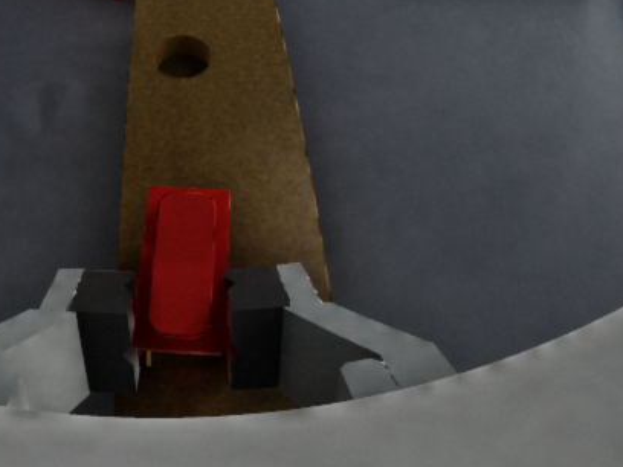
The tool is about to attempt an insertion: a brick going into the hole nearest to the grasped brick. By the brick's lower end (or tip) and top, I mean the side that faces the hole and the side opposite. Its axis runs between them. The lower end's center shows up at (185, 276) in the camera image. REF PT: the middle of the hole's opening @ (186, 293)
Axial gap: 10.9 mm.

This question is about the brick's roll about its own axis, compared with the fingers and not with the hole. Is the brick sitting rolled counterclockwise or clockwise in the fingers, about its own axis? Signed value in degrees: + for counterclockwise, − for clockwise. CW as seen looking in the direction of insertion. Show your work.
Across its lower end, its midline runs from (145, 273) to (225, 278)
Square in the fingers, that would run from (144, 277) to (225, 275)
So it's rolled about 6° clockwise
So: -6

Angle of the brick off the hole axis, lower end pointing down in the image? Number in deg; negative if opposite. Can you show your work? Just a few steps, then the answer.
Lower end at (185, 276)
10 mm back along its center line: (183, 266)
If it were straight, that would be at (182, 262)
The difference has a component of 3.8 px down in the image
At about 5.14 px/mm, that's 3.8 / 5.14 = 0.7 mm
Its top leans asin(0.7 / 10) = 4° that way, so its lower end points up in the image
So: -4

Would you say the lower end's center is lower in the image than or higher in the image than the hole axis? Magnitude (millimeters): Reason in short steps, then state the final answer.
Lower end at (185, 276), hole at (186, 293)
Gap along the axis ≈ 10.9 mm
Pushed straight in, it lands at (187, 289)
Its miss has a component of 3.7 px up in the image
Scale that way ≈ 4.25 px/mm
Offset = 3.7 / 4.25 = 0.9 mm
So: higher, 0.9 mm

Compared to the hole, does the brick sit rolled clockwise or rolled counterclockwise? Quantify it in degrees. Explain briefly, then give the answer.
Across its lower end, its midline runs from (145, 273) to (225, 278)
Matched to the hole, that would run from (144, 277) to (225, 275)
So it's rolled about 5° clockwise
So: clockwise, 5 deg
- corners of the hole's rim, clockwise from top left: (147, 226), (222, 224), (231, 364), (146, 366)
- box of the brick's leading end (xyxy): [137, 202, 228, 355]
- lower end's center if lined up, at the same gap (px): (184, 281)
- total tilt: 4 deg
